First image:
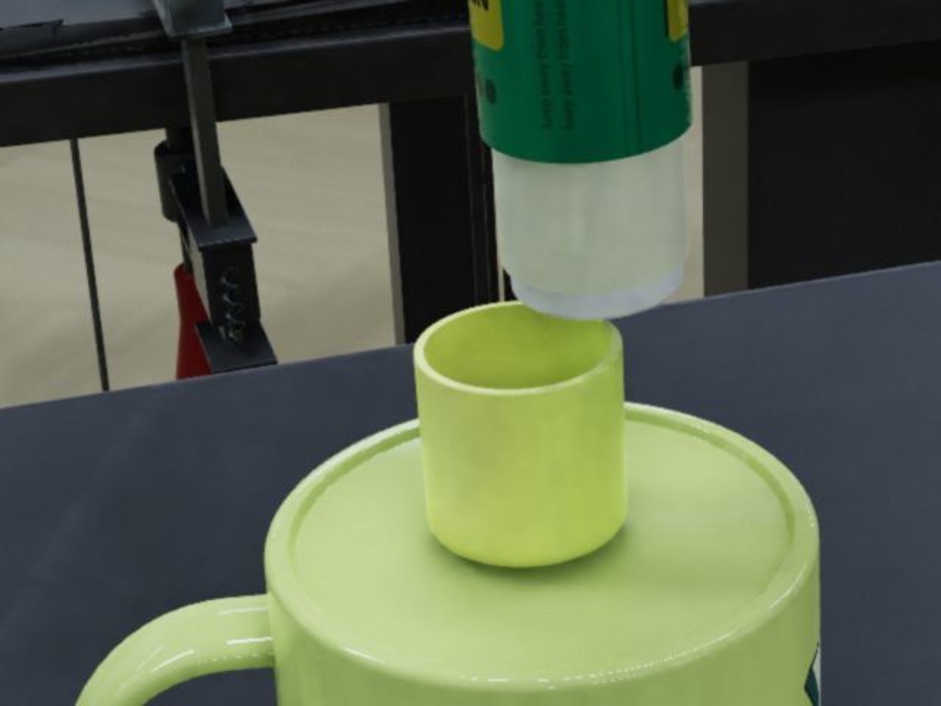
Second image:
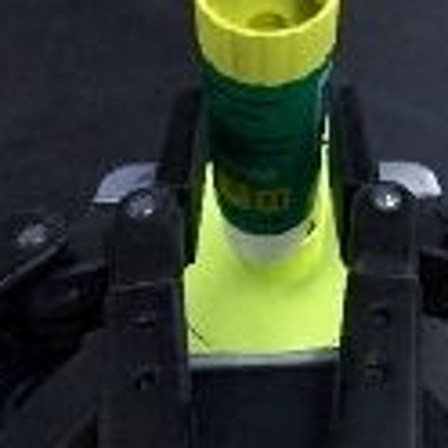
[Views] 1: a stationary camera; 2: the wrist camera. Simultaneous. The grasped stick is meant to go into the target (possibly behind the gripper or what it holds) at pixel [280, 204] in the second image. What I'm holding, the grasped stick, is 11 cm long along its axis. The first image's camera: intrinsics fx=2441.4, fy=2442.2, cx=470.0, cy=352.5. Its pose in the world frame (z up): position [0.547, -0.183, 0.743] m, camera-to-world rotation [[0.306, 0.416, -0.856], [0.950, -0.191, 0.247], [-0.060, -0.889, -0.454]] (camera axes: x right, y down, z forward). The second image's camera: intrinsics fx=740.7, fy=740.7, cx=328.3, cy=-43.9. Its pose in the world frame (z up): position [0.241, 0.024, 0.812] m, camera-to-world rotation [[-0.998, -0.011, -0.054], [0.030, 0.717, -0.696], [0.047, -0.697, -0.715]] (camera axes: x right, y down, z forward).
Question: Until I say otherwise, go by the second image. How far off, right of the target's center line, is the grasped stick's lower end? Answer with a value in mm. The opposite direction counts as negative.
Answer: -4
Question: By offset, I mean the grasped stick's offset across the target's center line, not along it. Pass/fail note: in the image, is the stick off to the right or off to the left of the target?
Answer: Off to the left
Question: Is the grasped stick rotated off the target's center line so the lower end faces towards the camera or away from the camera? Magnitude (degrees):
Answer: 1 degree towards
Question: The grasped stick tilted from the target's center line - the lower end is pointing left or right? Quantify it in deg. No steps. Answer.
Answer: 1 degree left
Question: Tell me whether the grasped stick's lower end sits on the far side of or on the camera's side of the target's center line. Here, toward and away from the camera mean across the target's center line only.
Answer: camera's side
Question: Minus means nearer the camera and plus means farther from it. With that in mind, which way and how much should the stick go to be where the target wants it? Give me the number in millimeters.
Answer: +11 mm
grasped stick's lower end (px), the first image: (597, 284)
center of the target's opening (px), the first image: (517, 345)
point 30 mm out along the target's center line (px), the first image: (506, 156)
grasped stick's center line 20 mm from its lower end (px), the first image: (588, 156)
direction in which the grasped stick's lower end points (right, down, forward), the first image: [0.09, 0.89, 0.45]
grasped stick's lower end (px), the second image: (266, 225)
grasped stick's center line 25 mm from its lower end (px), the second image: (266, 185)
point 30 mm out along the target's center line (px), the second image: (280, 158)
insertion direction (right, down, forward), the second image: [-0.05, 0.70, 0.72]
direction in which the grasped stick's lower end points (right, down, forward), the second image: [-0.06, 0.71, 0.70]
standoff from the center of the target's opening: 9 mm
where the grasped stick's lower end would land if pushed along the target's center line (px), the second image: (267, 238)
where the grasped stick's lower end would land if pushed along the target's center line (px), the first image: (599, 342)
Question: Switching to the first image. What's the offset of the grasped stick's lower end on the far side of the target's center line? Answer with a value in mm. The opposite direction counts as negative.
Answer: 0
